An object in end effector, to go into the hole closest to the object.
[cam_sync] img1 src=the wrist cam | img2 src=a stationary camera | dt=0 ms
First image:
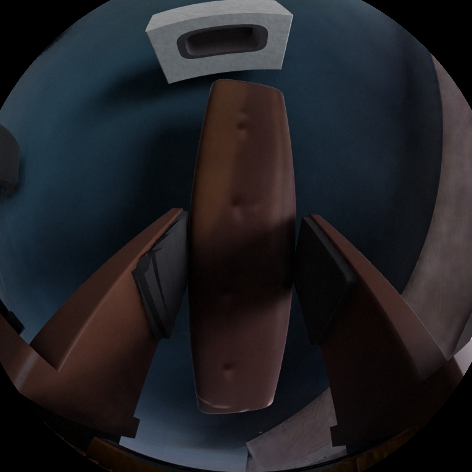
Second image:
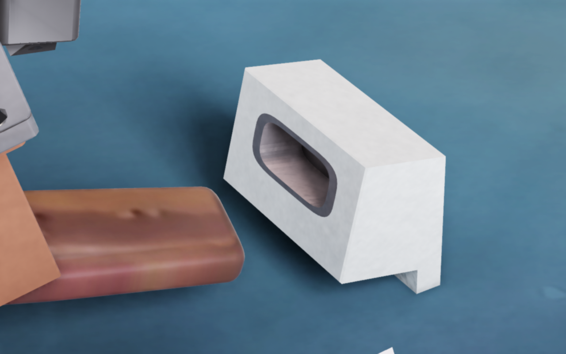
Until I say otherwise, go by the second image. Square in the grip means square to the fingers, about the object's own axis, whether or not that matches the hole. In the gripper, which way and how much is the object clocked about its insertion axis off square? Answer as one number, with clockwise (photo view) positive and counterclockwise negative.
12°
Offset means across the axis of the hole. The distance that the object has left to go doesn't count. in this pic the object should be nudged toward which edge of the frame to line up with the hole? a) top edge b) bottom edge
a
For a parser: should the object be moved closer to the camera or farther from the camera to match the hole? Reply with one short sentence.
It should be moved closer to the camera.
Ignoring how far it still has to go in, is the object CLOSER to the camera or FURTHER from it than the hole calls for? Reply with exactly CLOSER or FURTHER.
FURTHER
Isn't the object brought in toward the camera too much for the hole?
No
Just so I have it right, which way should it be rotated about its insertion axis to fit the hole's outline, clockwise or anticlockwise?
Anticlockwise
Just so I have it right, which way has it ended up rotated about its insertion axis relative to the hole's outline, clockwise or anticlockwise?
Clockwise
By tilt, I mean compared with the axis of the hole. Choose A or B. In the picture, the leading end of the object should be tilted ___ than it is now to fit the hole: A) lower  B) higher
B
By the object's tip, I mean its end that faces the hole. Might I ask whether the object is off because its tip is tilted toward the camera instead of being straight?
Yes
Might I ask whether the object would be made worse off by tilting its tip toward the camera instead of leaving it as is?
Yes
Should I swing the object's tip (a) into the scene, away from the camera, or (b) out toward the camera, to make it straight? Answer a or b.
a
